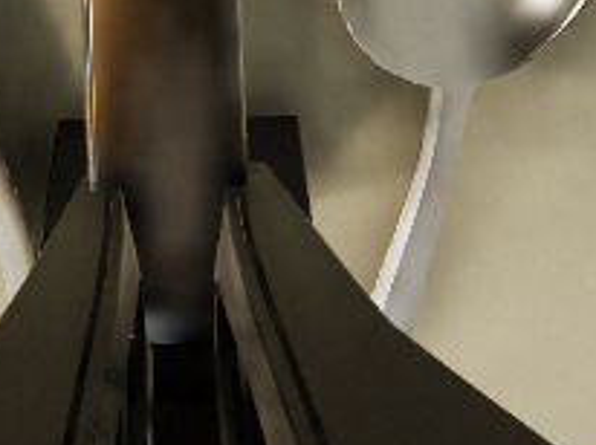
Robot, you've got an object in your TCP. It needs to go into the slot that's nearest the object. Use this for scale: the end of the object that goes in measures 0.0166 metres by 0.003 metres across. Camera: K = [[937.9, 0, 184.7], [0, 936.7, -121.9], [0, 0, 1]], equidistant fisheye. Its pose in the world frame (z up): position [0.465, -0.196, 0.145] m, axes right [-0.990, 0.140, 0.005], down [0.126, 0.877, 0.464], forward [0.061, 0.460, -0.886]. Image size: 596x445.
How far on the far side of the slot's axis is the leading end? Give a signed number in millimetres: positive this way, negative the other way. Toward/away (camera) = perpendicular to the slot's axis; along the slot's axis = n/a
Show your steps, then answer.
Leading end at [176, 334], slot at [192, 375]
Gap along the axis ≈ 3.1 mm
Pushed straight in, it lands at [176, 349]
Its miss has a component of 26.5 px further from the camera
Scale that way ≈ 6.85 px/mm
Offset = 26.5 / 6.85 = 3.9 mm
So: 3.9
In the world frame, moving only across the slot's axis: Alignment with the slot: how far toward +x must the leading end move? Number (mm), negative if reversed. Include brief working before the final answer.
Move to the right ≈ 1.7 mm, along [-0.99, 0.12, -0.03]
Move further from the camera ≈ -3.9 mm, along [0.03, 0.00, -1.00]
x: 1.7 × -0.99 + -3.9 × 0.03 = -1.8 mm
So: -1.8
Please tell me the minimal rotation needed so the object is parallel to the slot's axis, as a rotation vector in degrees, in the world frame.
[-3, 0, 0]
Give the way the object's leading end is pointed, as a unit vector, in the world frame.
[0.11, 0.99, 0.05]
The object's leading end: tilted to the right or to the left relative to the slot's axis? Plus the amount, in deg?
0 degrees
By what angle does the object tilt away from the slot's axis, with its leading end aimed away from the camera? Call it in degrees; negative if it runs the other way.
-3
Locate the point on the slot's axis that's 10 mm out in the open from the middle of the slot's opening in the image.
[191, 328]
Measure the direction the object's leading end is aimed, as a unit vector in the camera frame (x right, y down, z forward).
[0.03, 0.91, 0.42]
